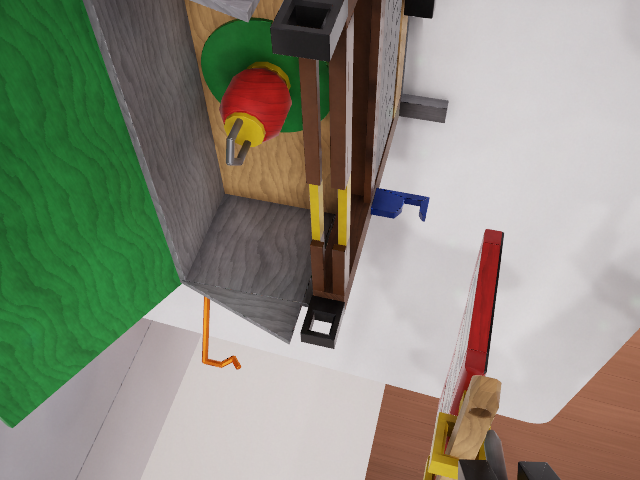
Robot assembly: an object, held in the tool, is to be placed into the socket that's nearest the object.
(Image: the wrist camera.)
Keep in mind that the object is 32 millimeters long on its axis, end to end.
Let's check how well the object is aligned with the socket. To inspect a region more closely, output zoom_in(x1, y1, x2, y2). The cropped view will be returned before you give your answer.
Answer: zoom_in(430, 370, 540, 480)
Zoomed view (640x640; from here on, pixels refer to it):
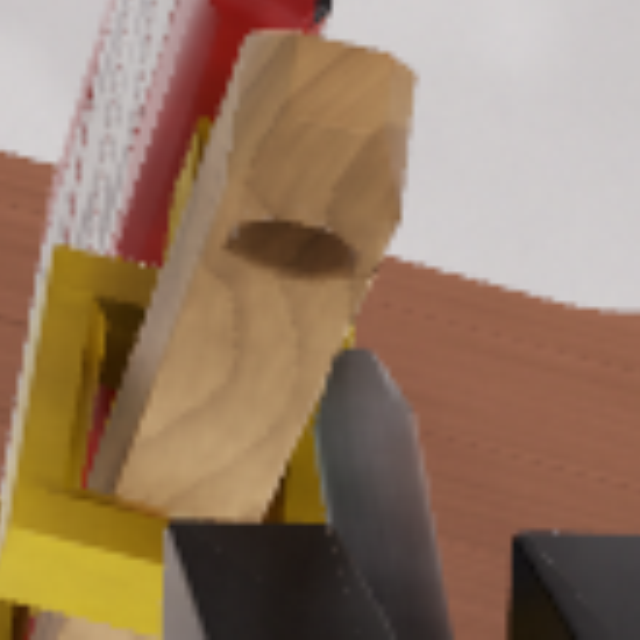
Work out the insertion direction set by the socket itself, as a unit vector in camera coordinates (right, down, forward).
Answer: [0.25, -0.78, 0.58]
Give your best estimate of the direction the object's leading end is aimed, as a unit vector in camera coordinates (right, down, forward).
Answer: [0.04, -0.70, 0.71]
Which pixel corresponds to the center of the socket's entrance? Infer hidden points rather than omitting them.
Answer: (293, 249)
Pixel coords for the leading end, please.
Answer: (352, 354)
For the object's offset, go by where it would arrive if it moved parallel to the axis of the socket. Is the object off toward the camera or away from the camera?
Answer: away from the camera
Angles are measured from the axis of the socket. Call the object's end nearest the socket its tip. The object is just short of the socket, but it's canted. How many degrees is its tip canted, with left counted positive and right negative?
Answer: +13.6°
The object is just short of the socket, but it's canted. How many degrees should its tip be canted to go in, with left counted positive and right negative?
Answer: -13.6°
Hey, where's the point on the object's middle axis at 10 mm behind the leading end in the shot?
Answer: (381, 530)
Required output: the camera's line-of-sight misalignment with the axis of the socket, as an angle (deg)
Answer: 65.7°
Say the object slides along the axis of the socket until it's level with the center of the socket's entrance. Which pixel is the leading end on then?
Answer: (359, 295)
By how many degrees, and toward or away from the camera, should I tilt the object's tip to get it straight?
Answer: 6.9 degrees, toward the camera.
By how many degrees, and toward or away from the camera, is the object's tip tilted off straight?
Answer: 6.9 degrees, away from the camera.
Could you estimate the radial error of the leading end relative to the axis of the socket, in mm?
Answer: 5.6 mm
